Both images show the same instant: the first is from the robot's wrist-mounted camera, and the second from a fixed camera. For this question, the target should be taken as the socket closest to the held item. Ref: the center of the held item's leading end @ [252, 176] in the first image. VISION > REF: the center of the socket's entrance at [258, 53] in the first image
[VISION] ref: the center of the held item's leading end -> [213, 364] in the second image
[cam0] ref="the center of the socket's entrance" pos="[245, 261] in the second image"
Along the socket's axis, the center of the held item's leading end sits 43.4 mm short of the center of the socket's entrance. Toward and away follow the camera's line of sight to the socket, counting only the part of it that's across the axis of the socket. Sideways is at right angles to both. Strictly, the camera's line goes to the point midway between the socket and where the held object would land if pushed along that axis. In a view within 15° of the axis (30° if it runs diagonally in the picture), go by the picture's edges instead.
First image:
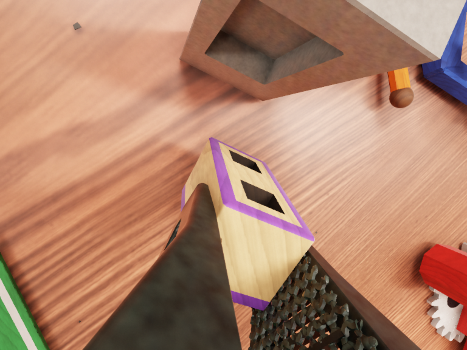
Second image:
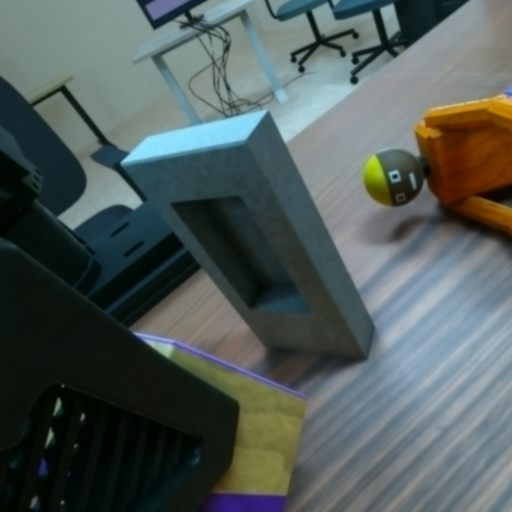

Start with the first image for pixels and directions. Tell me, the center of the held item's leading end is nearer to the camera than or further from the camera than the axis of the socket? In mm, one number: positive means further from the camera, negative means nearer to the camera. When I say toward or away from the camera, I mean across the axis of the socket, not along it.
-0.9
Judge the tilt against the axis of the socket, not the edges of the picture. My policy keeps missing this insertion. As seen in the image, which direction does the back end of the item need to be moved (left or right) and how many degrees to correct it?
Right, 6.7 degrees
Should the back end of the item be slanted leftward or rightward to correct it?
It should be slanted rightward.
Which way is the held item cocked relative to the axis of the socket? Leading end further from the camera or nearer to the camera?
Nearer
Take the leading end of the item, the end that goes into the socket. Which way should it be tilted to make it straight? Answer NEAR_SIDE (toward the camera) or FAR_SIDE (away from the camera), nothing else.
FAR_SIDE
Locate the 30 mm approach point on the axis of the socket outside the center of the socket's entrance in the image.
[227, 128]
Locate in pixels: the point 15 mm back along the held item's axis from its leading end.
[233, 207]
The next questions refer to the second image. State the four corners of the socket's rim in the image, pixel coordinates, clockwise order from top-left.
[168, 202], [239, 195], [313, 314], [249, 309]
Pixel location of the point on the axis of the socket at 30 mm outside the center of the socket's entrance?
[207, 330]
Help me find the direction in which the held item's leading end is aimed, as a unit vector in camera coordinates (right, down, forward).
[0.25, -0.85, 0.47]
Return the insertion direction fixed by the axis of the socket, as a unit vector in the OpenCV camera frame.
[0.34, -0.67, 0.67]
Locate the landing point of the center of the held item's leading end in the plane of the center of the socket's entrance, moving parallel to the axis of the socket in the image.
[270, 251]
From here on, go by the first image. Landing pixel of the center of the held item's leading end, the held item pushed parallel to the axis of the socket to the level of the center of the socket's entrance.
[297, 69]
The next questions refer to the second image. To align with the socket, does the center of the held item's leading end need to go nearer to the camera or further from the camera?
Further
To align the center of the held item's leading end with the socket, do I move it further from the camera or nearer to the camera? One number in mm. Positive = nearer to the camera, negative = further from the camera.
-14.2
